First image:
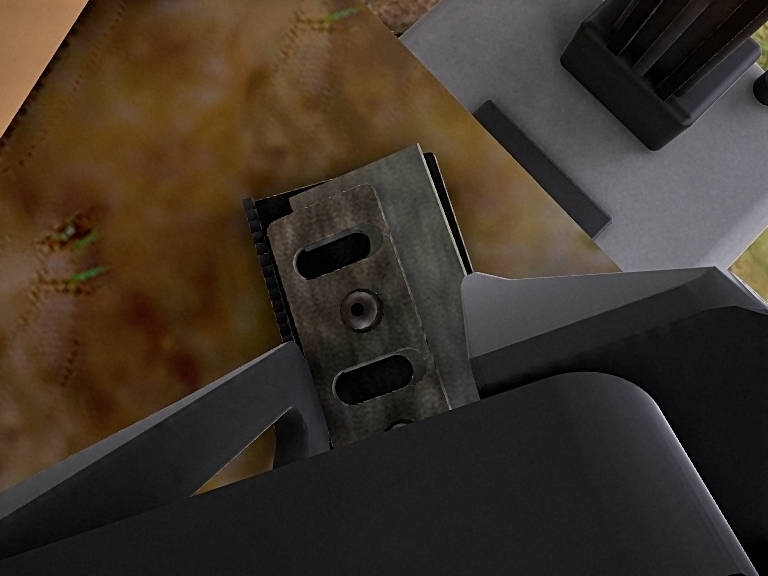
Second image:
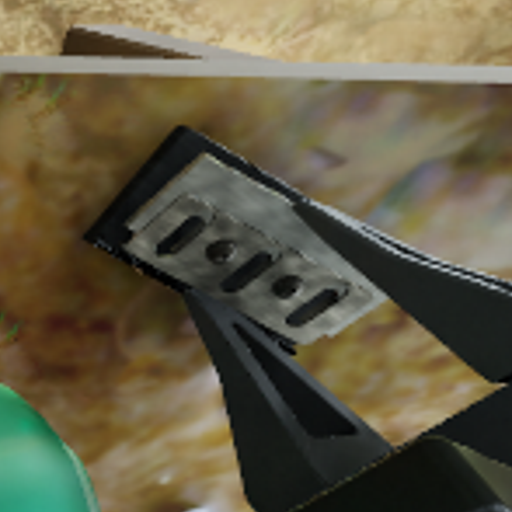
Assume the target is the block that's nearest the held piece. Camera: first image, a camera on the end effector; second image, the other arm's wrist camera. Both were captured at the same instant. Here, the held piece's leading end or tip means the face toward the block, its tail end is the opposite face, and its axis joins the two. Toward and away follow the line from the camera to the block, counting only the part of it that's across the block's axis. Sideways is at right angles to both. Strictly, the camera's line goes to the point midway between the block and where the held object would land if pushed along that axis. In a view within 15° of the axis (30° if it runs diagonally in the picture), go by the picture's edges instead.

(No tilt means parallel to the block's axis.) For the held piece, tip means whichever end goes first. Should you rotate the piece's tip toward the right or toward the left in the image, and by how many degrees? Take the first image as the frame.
Toward the left, 17°
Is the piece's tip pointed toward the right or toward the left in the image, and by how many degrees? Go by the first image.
Toward the right, 17°
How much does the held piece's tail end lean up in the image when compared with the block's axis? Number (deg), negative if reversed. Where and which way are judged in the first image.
-1
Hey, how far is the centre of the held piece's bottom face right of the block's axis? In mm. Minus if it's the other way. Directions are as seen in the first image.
0.5
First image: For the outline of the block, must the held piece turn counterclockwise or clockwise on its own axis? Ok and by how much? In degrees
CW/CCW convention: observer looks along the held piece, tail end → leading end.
0°
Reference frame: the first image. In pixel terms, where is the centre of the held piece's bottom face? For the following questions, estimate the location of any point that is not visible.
[405, 369]
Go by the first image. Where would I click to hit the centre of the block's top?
[400, 371]
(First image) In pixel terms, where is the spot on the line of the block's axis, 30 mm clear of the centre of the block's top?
[413, 367]
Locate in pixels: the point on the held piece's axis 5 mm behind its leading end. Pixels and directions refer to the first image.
[400, 369]
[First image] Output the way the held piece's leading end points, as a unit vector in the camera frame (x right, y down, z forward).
[0.25, 0.12, 0.96]
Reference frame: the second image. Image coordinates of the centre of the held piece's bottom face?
[258, 253]
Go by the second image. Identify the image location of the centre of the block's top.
[240, 245]
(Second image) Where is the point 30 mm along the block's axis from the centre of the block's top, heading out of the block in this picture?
[305, 278]
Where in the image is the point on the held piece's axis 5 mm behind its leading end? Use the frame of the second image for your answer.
[264, 261]
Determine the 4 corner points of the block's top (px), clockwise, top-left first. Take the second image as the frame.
[186, 127], [397, 245], [289, 352], [87, 246]
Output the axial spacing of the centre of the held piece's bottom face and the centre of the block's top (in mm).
8.4 mm
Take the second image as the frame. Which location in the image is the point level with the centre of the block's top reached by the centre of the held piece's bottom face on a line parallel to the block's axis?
[242, 244]
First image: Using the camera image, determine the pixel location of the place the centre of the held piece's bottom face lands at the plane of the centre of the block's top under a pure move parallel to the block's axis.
[402, 370]
